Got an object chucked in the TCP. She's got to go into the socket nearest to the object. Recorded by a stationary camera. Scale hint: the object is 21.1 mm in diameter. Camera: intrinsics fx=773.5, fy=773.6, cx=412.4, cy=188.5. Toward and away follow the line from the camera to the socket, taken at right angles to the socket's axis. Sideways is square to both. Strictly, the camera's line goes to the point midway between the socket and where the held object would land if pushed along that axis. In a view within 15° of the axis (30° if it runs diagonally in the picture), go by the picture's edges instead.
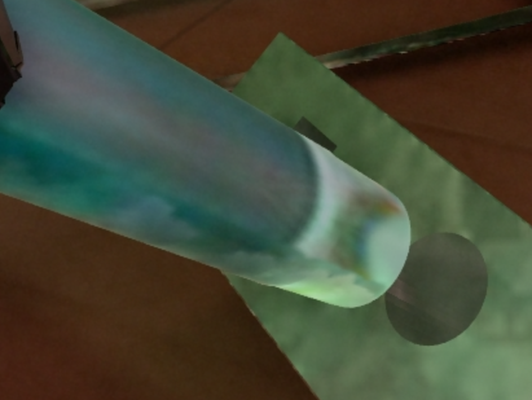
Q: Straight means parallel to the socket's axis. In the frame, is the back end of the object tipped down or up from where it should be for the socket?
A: down
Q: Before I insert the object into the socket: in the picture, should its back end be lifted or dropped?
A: Lifted
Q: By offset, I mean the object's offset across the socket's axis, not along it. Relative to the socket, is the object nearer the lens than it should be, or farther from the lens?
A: Nearer
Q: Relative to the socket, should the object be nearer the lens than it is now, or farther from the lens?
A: Farther
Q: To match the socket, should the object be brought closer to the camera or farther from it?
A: Farther
